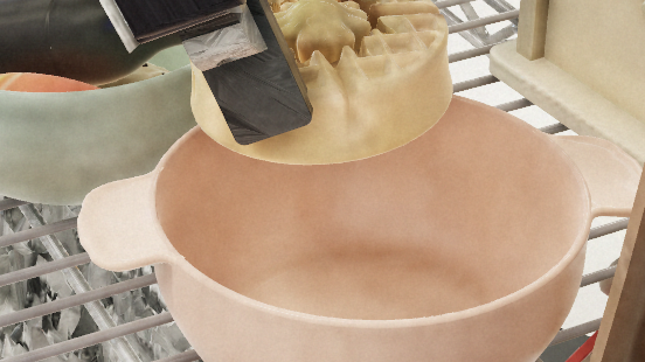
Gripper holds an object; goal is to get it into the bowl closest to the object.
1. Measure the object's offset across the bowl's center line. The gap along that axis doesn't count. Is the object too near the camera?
No

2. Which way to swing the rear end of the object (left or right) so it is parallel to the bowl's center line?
right

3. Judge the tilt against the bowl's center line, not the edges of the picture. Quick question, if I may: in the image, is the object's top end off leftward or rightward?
It is off 4° leftward.
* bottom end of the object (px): x=322, y=100
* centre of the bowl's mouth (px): x=368, y=190
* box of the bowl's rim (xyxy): [155, 86, 582, 318]
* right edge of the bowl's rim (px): x=583, y=194
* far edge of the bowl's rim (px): x=368, y=86
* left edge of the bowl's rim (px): x=155, y=186
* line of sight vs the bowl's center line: 57 degrees
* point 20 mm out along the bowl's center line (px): x=370, y=126
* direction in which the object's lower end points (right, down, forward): [0.08, 0.84, 0.54]
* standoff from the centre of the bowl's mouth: 11.5 mm
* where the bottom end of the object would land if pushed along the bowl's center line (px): x=321, y=136
